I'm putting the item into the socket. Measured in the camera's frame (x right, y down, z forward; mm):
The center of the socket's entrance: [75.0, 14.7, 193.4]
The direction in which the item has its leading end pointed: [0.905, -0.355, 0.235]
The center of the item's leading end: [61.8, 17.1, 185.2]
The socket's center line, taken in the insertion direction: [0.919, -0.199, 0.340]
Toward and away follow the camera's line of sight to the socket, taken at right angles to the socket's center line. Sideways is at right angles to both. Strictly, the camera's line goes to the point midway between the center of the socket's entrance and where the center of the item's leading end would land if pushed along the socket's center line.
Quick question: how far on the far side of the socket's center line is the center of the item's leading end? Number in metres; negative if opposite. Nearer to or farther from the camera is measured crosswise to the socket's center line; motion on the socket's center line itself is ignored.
-0.0033

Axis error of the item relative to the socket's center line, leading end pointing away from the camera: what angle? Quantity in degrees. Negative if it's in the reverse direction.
-7.7

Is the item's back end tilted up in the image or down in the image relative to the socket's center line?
Down
